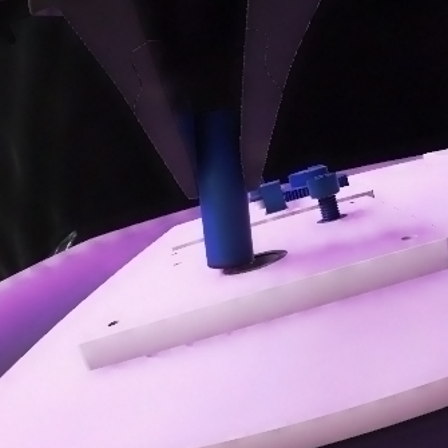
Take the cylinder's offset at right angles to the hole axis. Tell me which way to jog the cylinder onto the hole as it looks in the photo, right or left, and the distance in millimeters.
Right, 7.7 millimeters
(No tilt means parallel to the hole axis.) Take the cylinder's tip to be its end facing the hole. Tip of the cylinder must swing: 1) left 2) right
2
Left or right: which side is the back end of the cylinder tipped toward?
Right
